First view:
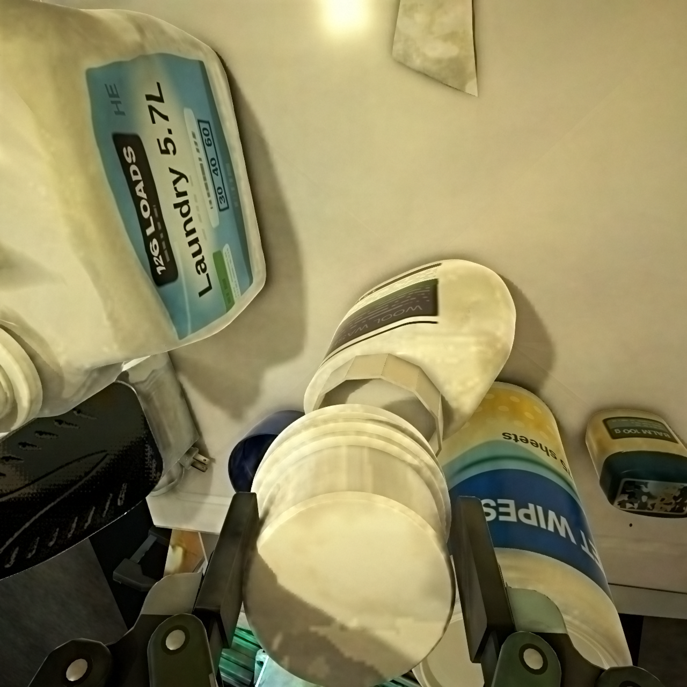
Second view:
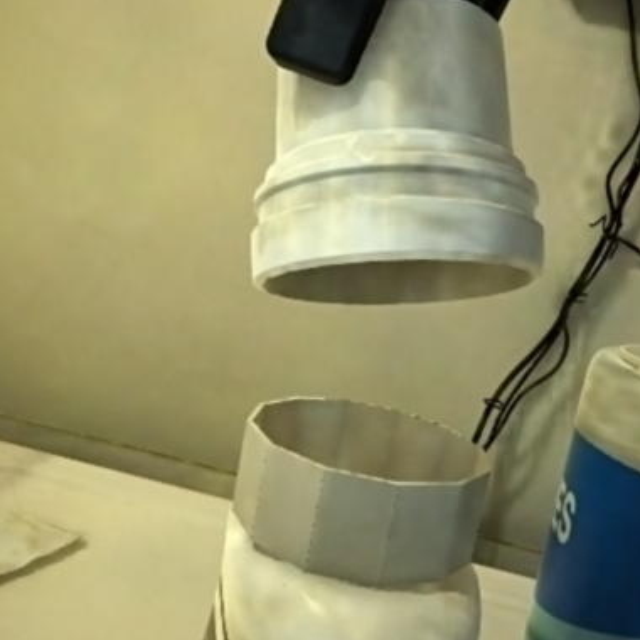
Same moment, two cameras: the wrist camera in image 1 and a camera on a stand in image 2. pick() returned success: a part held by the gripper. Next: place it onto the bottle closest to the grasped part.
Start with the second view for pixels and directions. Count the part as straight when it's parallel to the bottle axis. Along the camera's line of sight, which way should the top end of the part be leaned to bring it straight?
Toward the camera
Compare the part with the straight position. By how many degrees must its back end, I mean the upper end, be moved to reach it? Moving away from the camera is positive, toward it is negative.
-15°
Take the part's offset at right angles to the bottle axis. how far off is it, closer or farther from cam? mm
closer, 2.5 mm
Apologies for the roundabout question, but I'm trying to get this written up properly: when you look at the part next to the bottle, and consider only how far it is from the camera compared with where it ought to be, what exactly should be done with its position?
Move it farther from the camera
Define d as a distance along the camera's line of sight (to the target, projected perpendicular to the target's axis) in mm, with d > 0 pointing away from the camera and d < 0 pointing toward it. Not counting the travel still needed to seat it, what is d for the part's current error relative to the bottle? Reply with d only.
-2.5
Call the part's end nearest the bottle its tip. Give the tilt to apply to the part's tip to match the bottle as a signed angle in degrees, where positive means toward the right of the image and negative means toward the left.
-13°
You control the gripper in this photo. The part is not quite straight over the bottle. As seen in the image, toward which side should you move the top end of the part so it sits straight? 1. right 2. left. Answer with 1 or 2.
1
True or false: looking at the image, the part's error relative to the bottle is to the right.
False
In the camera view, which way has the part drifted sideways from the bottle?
To the left
